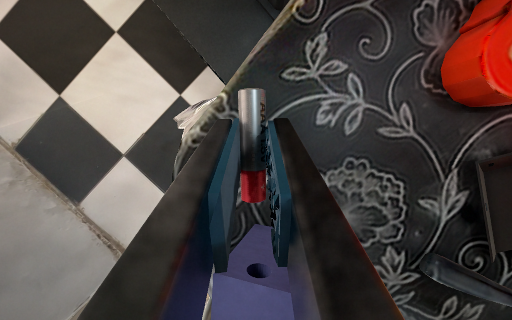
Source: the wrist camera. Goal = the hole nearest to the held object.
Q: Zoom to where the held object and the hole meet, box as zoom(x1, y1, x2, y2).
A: zoom(130, 80, 340, 290)
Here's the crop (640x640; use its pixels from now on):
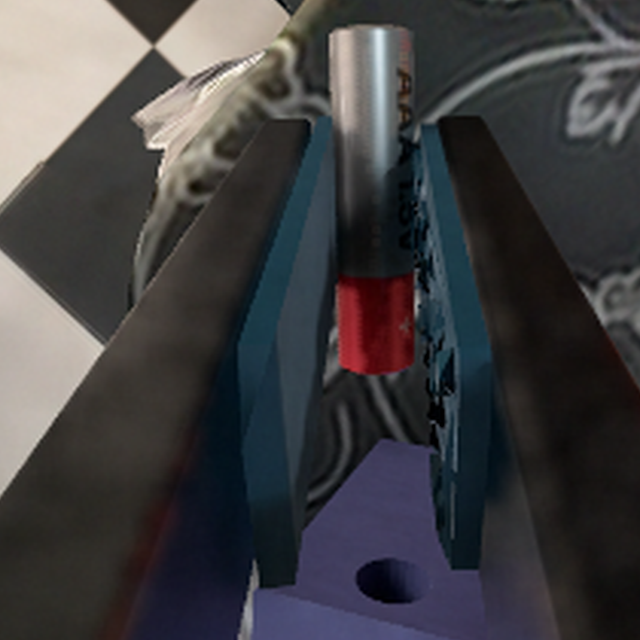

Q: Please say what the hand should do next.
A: Tilt the held object's rear end 4° right and 5° away from the camera, pivoting on its leading end. Move the held object 4.3 mm right and 2.1 mm away from the camera. Then slide it straight in.

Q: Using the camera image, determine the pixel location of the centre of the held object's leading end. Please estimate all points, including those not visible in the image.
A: [376, 369]

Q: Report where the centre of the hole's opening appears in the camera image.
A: [393, 580]

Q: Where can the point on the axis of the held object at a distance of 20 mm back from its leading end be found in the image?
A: [374, 223]

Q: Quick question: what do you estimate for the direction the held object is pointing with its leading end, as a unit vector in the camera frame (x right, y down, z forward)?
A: [0.01, 0.98, 0.19]

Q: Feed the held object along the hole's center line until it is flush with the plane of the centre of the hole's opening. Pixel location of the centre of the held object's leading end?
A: [362, 586]

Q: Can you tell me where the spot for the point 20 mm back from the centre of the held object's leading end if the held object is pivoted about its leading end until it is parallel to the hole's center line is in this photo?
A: [386, 222]
